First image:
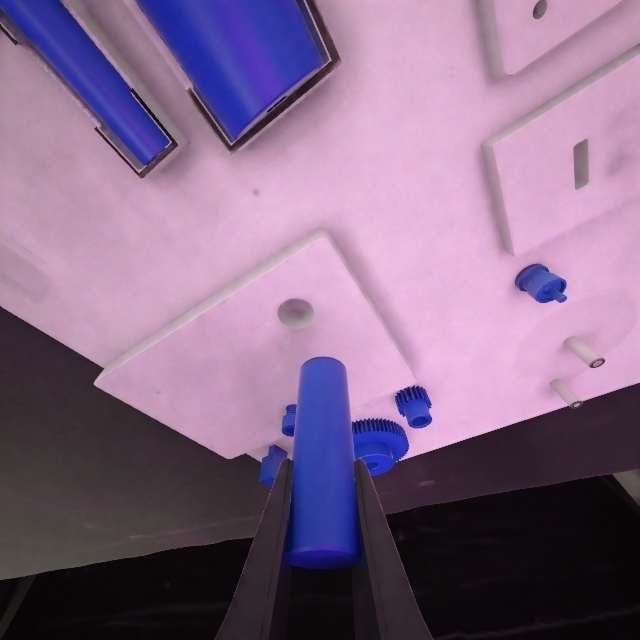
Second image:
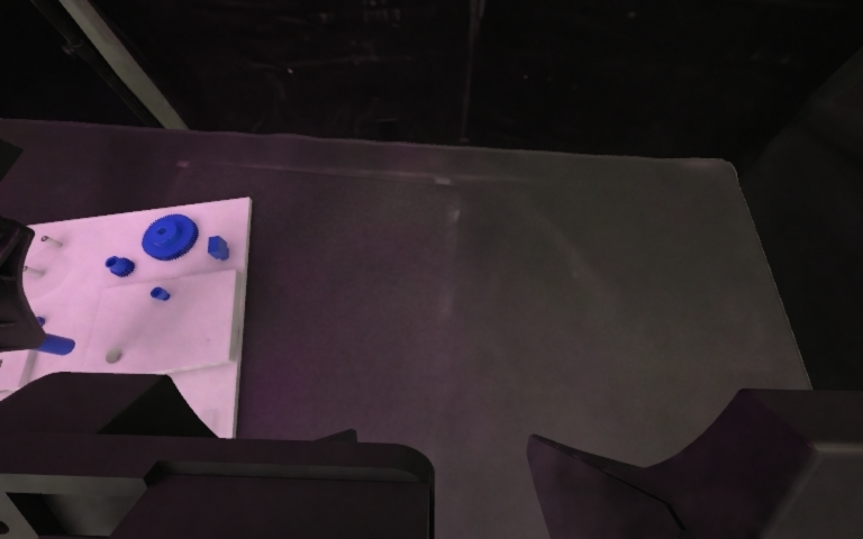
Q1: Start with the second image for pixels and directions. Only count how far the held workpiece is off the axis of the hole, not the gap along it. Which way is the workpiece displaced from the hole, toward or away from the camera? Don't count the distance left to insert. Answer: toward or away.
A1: away
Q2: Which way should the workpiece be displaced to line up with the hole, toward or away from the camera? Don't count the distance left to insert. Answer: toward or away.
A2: toward
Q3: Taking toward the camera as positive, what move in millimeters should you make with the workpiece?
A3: 11.0 mm
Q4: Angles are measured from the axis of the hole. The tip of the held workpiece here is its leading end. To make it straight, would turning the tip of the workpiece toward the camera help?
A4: Yes
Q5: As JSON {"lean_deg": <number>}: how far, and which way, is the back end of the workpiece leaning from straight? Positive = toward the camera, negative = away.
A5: {"lean_deg": 3}
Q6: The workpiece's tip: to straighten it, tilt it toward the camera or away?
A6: Toward, by 3°.
